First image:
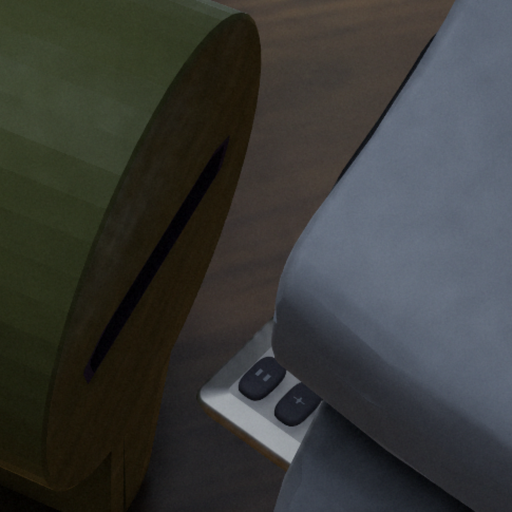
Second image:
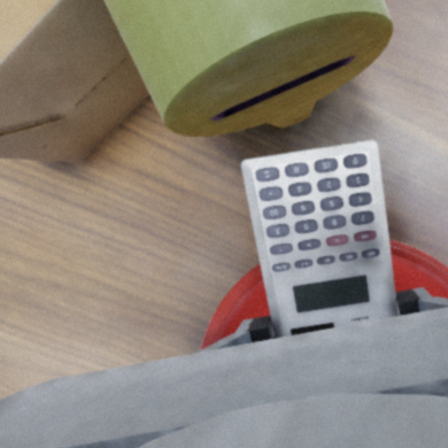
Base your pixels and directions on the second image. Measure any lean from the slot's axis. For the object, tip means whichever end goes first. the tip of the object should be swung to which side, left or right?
left
